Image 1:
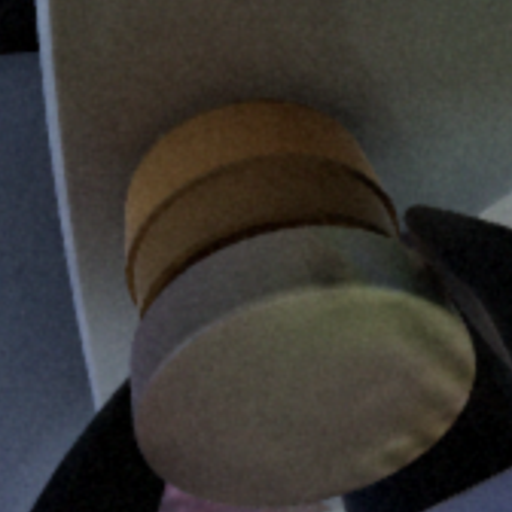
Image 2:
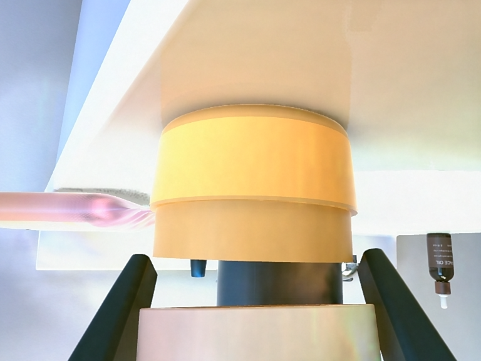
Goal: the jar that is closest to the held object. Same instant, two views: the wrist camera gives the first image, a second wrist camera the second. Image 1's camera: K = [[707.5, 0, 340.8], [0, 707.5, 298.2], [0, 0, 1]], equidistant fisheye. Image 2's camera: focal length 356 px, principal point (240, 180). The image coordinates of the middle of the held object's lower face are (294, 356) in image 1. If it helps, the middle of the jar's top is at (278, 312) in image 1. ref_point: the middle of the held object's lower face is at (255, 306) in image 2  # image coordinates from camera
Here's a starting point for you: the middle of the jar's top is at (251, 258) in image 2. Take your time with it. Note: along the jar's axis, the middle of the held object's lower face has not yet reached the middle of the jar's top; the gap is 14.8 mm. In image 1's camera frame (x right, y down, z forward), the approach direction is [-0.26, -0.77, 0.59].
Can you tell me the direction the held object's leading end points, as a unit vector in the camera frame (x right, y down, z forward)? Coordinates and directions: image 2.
[-0.02, -0.95, 0.33]

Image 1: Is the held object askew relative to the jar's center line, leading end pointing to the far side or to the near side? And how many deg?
8.0 degrees to the far side

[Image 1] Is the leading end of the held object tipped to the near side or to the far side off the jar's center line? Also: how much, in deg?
8.0 degrees to the far side

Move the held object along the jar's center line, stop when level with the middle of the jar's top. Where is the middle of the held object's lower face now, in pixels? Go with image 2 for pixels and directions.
(256, 259)

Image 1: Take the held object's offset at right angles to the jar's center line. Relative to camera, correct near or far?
Far

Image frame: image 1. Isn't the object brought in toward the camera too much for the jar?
Yes

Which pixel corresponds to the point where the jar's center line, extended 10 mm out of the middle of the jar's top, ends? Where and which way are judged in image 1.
(288, 347)

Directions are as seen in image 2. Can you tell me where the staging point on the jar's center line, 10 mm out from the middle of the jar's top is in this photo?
(251, 289)

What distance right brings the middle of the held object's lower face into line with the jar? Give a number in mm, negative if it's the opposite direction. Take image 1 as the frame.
-0.8

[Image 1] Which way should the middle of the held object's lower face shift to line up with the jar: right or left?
Left

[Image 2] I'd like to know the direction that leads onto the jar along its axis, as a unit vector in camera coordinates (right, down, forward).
[0.02, -0.98, 0.20]

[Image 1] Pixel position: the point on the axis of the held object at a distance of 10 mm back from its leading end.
(304, 391)

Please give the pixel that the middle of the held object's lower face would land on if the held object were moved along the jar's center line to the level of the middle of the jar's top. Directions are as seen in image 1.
(280, 305)

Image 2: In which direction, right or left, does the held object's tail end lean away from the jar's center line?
Right

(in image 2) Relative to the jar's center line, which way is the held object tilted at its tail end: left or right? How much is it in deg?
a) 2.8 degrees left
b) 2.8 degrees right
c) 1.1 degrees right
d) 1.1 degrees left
b
